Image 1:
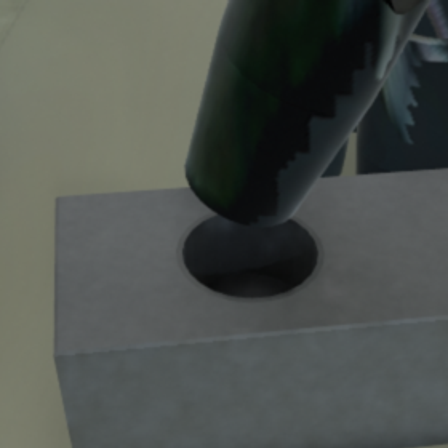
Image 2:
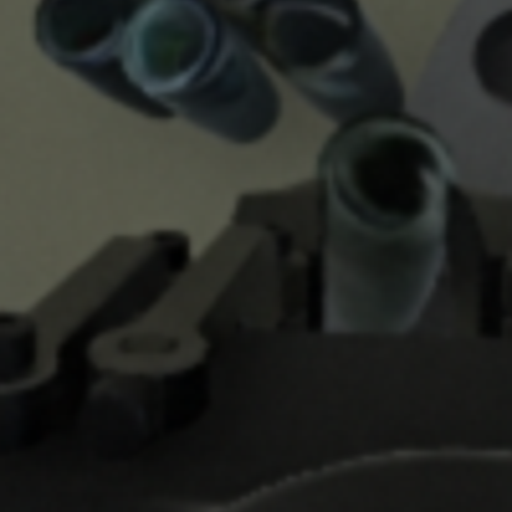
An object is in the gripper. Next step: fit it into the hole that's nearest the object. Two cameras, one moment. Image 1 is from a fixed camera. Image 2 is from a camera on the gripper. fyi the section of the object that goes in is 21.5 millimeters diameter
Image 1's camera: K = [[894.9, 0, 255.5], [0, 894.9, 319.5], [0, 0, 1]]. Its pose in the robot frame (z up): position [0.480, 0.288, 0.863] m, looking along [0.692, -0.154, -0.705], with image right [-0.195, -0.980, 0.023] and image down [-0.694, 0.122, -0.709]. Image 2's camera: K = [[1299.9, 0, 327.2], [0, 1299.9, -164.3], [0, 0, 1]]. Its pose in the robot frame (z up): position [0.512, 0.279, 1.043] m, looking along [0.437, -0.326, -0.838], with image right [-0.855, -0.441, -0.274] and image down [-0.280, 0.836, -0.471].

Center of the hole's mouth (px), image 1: (250, 251)
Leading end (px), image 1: (242, 181)
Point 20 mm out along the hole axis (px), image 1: (252, 148)
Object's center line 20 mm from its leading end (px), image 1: (290, 79)
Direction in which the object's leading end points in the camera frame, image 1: [-0.34, 0.60, 0.73]
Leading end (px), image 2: (377, 291)
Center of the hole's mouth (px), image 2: (401, 300)
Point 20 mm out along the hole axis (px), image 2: (377, 283)
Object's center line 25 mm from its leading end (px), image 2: (381, 240)
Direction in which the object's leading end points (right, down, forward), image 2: [0.00, 0.65, 0.76]
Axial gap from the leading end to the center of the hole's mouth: 13 mm
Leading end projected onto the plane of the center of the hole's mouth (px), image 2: (392, 302)
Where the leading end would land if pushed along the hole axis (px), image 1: (241, 246)

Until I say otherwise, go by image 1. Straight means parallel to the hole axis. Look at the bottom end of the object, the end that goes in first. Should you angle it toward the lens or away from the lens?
toward

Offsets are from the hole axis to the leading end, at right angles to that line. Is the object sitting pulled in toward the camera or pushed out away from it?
Pushed out away from the camera, 1 mm.

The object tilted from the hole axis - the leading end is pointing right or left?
Left

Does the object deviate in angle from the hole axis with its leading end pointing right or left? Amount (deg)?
Left, 18.4 deg

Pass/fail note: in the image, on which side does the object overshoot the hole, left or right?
Left

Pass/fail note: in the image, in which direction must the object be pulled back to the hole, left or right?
Right

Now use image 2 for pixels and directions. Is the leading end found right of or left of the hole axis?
Left

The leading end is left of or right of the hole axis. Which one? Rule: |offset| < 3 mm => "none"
none
